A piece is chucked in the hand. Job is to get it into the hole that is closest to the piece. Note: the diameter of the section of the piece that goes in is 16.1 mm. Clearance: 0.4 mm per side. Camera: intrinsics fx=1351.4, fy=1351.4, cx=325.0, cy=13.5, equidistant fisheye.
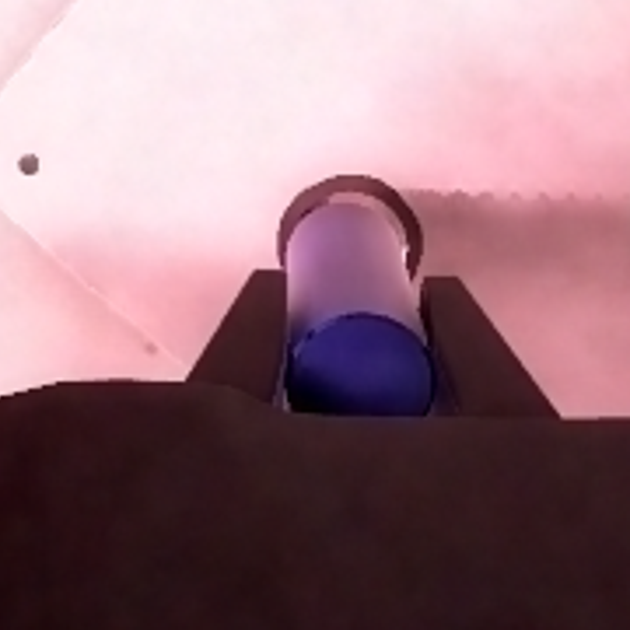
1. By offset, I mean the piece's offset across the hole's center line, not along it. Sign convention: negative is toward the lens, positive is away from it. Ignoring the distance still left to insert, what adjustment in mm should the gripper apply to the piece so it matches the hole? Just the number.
2.6

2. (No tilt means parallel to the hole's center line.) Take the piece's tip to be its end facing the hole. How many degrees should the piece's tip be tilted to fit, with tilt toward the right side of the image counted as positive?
5°

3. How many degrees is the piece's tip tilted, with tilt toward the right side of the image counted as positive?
-5°

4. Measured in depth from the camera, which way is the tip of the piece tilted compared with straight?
Away from the camera
